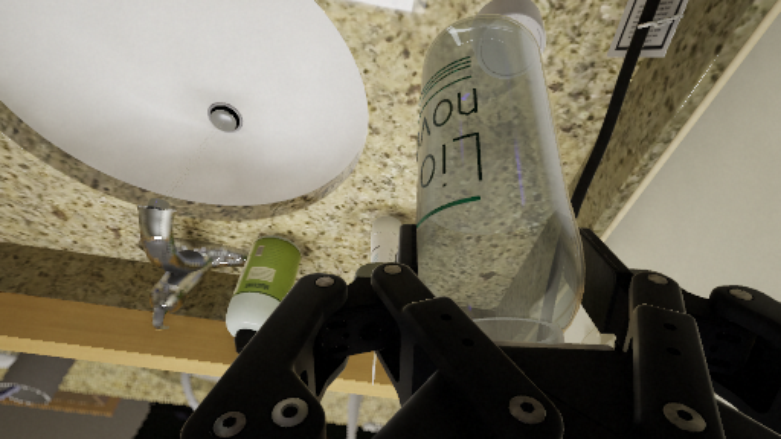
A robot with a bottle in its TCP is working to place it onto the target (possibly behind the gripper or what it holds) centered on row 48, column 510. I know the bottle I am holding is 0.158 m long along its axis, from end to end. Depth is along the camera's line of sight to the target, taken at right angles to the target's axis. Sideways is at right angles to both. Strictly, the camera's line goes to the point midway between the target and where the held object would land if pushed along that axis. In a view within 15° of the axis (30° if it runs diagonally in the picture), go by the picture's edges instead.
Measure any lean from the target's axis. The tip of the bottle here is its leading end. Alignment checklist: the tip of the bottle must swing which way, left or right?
left

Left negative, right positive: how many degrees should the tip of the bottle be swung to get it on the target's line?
-5°

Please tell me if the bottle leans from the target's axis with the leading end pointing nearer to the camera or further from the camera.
Nearer

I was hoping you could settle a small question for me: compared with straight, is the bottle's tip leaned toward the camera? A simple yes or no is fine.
Yes

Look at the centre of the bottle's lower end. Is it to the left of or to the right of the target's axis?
Left

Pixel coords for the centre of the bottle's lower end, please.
(479, 62)

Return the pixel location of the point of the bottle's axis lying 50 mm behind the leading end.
(485, 143)

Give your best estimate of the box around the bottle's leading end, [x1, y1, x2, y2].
[424, 12, 538, 102]

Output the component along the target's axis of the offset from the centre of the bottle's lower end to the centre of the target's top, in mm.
7 mm

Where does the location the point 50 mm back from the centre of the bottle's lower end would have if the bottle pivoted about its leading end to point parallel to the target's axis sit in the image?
(490, 118)

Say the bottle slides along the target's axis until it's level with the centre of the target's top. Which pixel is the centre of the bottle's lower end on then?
(478, 55)

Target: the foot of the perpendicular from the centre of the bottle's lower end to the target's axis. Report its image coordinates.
(512, 54)
